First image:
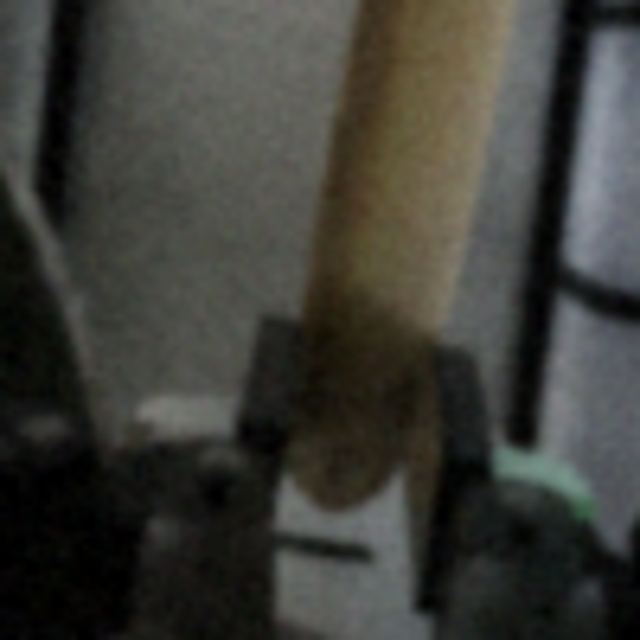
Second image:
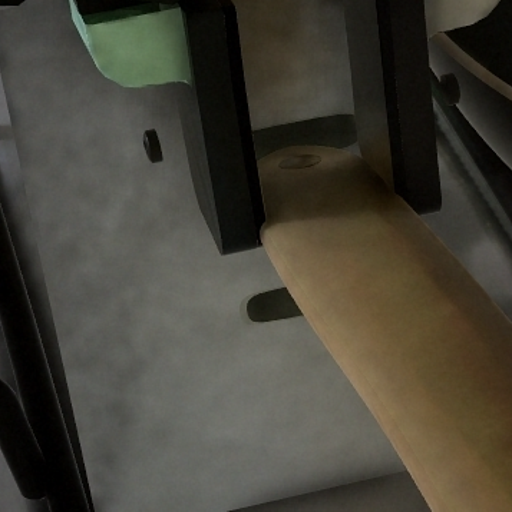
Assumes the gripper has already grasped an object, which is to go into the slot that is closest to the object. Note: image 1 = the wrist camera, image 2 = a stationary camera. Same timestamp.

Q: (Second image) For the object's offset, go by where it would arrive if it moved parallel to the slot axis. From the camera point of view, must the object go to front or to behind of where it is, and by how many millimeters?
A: To behind, 2.6 mm
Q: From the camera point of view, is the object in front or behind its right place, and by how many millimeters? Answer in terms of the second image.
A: In front, 2.6 mm
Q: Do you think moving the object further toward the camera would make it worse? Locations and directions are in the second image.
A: Yes
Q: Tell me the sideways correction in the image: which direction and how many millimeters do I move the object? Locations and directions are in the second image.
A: Right, 1.8 mm
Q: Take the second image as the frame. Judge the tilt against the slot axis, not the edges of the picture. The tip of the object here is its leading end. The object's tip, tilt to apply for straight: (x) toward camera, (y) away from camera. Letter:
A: x
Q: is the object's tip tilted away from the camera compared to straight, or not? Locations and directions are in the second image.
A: yes
